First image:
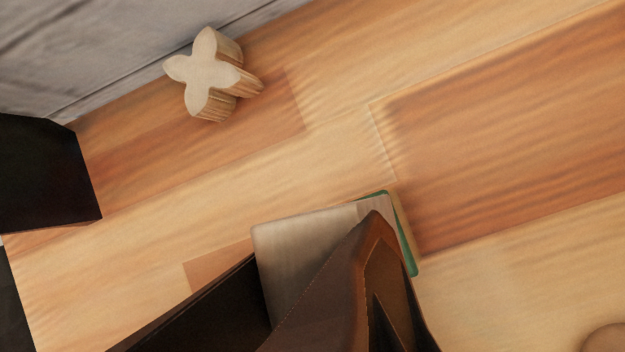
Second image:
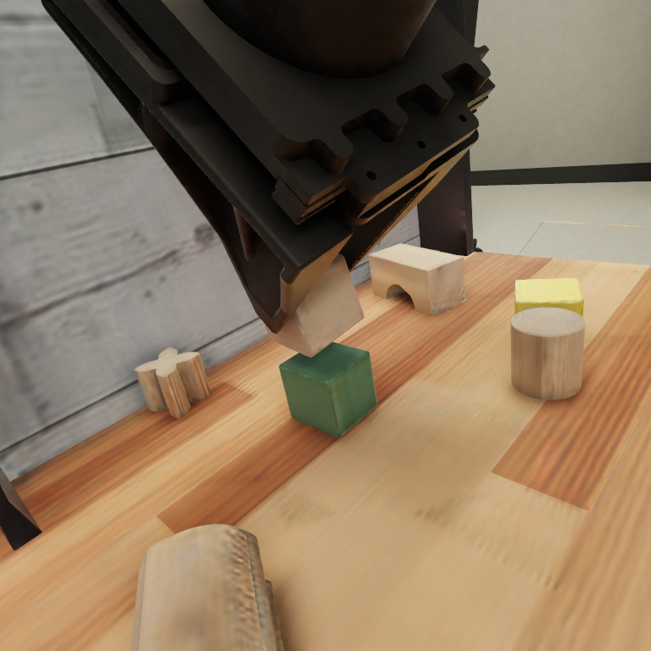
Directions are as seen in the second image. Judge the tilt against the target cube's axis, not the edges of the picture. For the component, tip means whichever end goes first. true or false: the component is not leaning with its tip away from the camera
false
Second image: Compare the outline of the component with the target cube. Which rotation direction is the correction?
Counterclockwise
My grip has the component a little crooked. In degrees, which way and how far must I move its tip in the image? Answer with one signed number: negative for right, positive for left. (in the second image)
8.3°
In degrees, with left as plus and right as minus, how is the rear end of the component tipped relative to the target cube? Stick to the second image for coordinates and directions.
+8.3°
